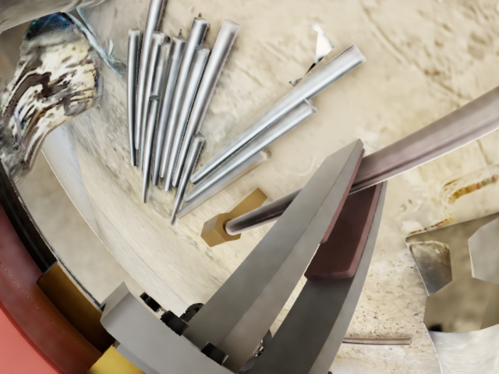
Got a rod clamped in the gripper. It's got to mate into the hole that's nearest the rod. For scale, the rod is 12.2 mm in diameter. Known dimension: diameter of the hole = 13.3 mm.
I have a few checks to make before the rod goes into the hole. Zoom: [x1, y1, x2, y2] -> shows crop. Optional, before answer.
[200, 190, 300, 290]
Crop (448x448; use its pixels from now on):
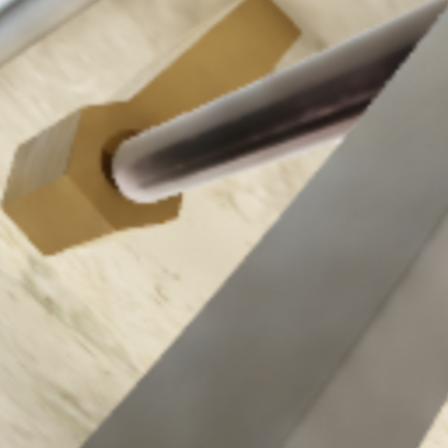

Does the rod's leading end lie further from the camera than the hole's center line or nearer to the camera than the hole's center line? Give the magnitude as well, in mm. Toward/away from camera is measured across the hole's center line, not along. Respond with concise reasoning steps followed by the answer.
Leading end at (140, 170), hole at (131, 162)
Gap along the axis ≈ 7.6 mm
Pushed straight in, it lands at (122, 178)
Its miss has a component of 15.4 px nearer to the camera
Scale that way ≈ 4.5 px/mm
Offset = 15.4 / 4.5 = 3.4 mm
Answer: Nearer, 3.4 mm

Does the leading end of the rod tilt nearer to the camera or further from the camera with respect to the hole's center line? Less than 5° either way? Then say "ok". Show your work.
If it were straight, the rod would be seen about 31° from end-on
It's seen about 28° from end-on
Its rear end leans 31 - 28 = 3° nearer to the camera, so its leading end points further from the camera
Answer: ok

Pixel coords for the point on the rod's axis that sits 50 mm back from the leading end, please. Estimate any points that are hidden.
(293, 110)

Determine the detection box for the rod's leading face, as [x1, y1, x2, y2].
[110, 138, 169, 202]

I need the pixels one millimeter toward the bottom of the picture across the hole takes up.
5.2

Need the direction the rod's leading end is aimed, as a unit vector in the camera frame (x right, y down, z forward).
[-0.51, 0.32, 0.80]

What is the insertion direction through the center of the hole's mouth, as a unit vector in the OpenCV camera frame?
[-0.53, 0.35, 0.77]
